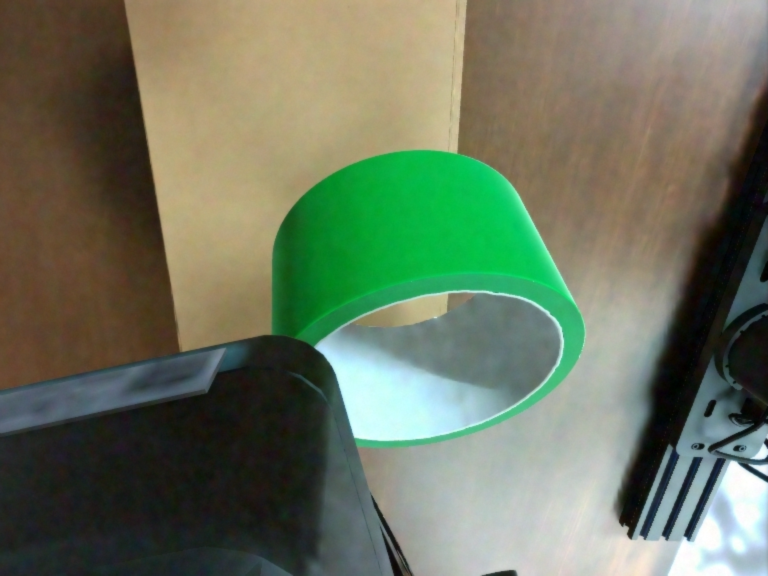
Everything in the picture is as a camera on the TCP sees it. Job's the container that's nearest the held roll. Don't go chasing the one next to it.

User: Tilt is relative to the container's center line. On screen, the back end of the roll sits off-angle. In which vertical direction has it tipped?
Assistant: Down

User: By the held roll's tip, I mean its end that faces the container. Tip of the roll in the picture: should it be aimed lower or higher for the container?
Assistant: lower

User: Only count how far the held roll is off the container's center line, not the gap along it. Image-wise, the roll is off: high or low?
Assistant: Low

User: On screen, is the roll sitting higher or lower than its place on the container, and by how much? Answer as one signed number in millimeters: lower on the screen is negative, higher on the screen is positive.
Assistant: -6.9 mm

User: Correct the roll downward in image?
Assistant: No

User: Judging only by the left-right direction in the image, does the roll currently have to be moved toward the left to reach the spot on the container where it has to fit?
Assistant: Yes

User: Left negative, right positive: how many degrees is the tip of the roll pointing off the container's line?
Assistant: -5°
